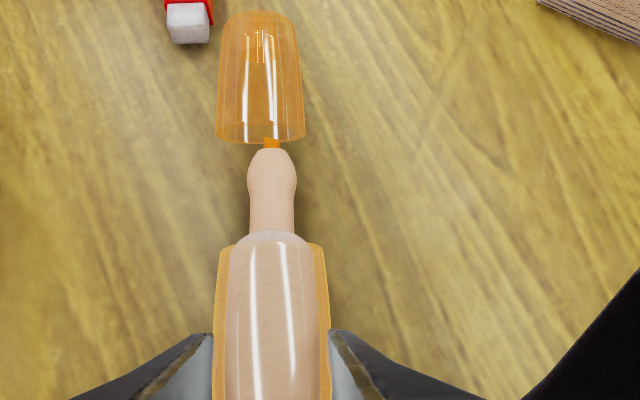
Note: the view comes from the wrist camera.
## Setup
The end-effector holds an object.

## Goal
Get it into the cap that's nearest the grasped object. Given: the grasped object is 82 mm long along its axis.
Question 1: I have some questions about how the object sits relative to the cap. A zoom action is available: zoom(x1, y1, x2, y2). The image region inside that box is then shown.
zoom(200, 80, 430, 310)
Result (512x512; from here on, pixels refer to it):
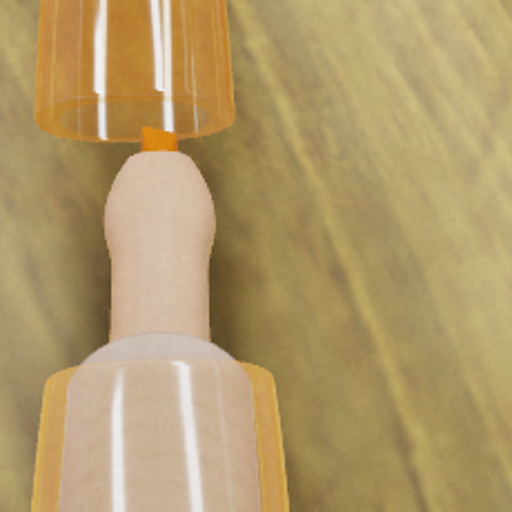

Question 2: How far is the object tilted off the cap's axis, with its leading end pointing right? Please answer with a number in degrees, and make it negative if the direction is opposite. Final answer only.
1

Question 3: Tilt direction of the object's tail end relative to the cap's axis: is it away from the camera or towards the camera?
Towards

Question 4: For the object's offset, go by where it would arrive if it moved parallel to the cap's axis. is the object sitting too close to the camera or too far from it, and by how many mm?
too close to the camera, 4.0 mm

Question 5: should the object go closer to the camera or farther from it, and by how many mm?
farther from the camera, 4.0 mm

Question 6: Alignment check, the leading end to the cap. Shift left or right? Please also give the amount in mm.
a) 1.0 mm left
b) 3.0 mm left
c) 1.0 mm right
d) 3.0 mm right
b

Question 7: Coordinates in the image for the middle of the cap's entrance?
(134, 119)

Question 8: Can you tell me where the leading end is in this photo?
(159, 127)

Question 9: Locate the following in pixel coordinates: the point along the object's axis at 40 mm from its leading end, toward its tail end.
(161, 441)

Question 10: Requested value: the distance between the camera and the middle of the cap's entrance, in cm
15.8 cm

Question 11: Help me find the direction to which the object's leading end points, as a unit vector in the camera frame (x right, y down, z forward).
[-0.04, -0.90, 0.44]

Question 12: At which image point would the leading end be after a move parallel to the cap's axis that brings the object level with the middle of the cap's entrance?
(158, 106)

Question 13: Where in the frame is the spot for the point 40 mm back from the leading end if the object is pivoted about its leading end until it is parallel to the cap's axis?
(167, 455)

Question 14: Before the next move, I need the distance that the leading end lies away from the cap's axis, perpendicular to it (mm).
5.0 mm
